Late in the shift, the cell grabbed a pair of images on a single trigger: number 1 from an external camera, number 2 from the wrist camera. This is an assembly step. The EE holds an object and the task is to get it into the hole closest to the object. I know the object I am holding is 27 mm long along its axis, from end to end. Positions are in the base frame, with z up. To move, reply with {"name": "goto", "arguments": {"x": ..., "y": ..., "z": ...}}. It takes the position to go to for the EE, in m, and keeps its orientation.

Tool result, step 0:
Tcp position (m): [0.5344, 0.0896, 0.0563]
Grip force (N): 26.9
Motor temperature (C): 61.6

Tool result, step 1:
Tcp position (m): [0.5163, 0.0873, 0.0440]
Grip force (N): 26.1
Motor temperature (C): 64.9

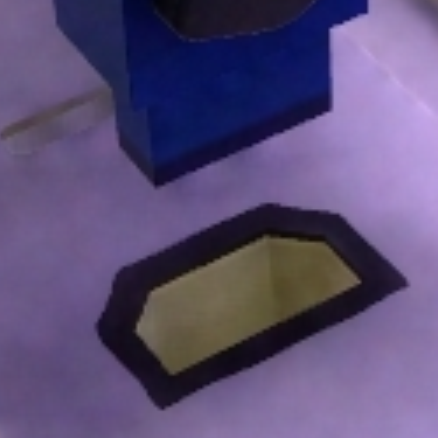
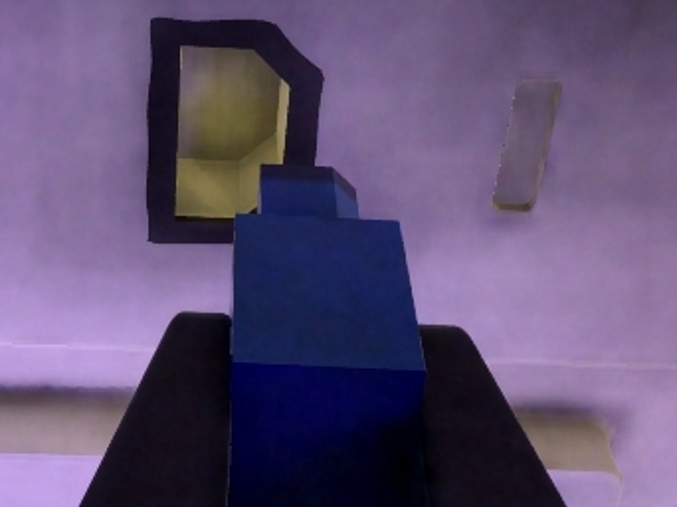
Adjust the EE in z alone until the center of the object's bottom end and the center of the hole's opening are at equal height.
{"name": "goto", "arguments": {"x": 0.5163, "y": 0.0873, "z": 0.0312}}
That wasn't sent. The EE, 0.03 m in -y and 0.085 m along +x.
{"name": "goto", "arguments": {"x": 0.6013, "y": 0.0573, "z": 0.0440}}
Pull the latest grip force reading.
26.1 N
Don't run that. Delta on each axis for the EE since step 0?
[-0.0181, -0.0023, -0.0123]
